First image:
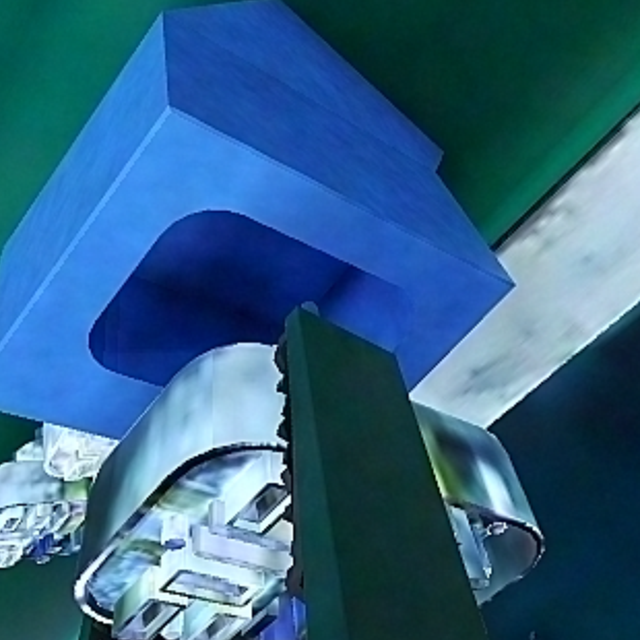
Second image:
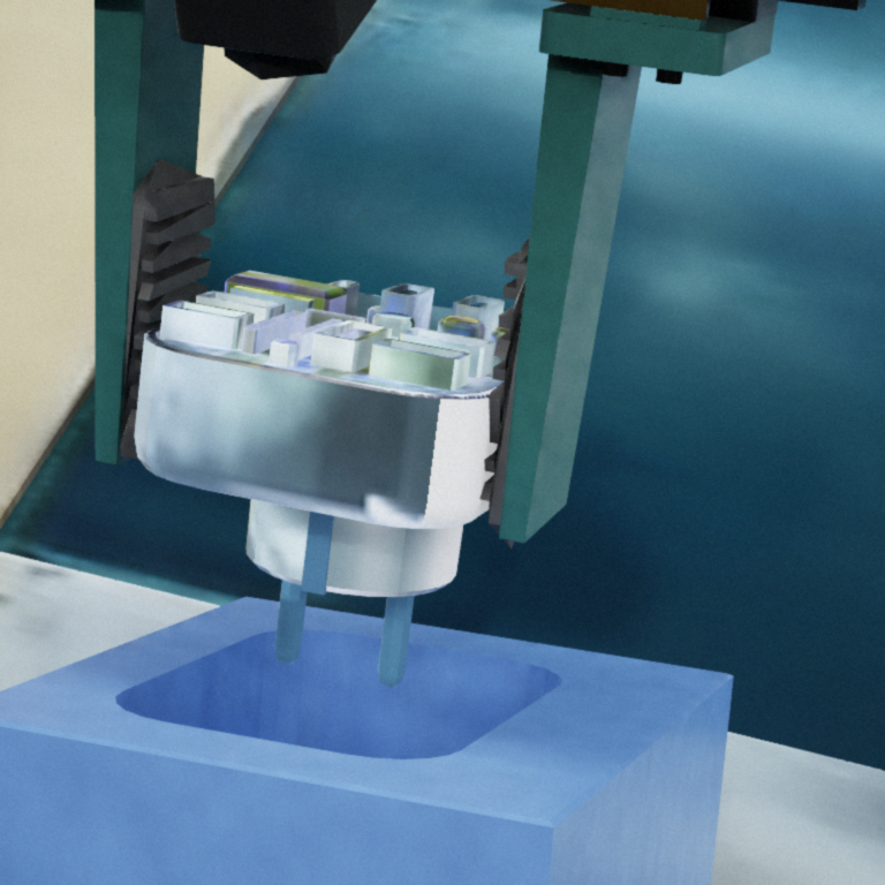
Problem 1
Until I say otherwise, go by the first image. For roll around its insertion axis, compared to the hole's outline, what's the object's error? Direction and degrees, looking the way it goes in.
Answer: Counterclockwise 2°
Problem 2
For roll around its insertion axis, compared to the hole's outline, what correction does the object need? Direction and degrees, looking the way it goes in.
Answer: Clockwise 2°
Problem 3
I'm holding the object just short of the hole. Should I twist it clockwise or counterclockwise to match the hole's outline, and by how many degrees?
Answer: Clockwise, 2 degrees.
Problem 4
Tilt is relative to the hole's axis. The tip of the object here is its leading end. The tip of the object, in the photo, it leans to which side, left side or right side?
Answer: right
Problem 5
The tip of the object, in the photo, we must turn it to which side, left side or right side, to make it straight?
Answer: left
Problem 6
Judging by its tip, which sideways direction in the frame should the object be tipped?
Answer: Left
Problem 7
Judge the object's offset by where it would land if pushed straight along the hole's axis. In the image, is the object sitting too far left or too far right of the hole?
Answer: Right
